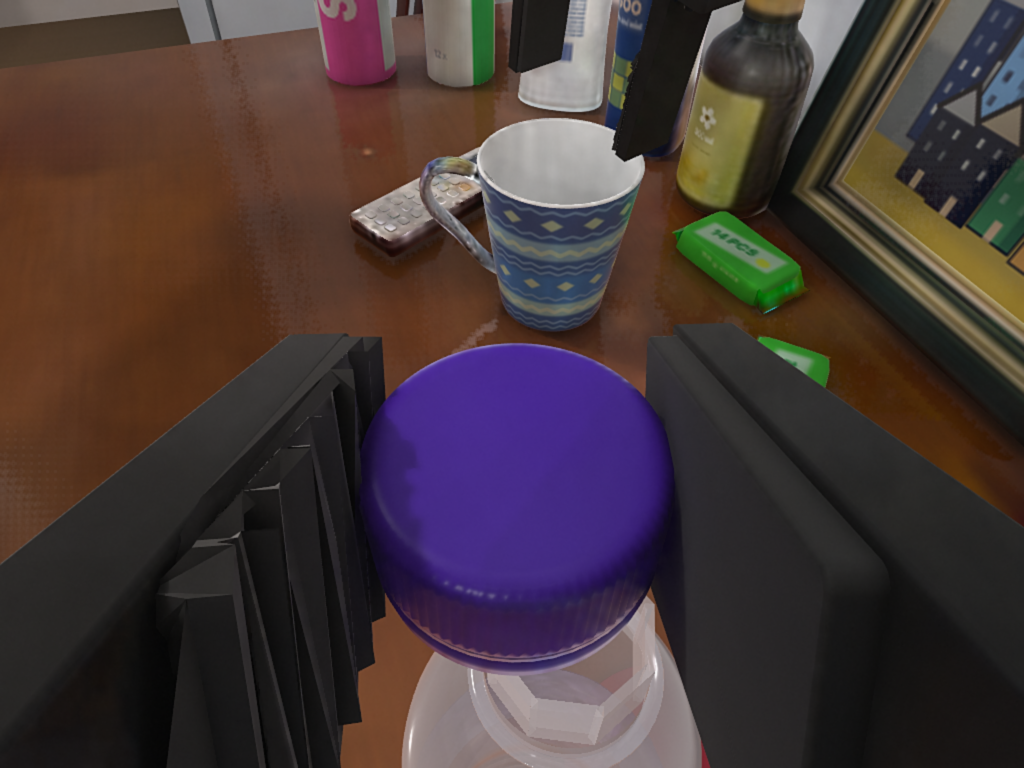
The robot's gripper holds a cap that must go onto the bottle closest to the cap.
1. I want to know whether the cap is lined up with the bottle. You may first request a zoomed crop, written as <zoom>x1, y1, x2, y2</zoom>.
<zoom>300, 278, 790, 768</zoom>
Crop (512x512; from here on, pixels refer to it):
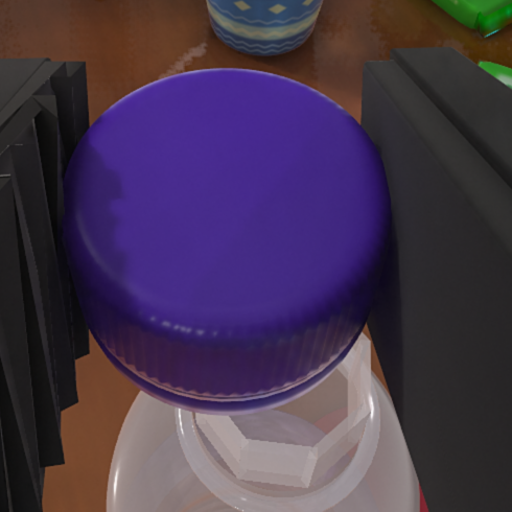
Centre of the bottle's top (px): x=285, y=364
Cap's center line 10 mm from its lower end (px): x=225, y=219
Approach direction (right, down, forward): [-0.01, 0.67, 0.75]
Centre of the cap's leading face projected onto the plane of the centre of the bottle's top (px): x=221, y=379
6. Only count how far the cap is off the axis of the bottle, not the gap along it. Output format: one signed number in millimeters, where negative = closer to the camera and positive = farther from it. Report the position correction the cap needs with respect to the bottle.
3.4
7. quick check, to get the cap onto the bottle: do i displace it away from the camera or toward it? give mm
away from the camera, 3.4 mm
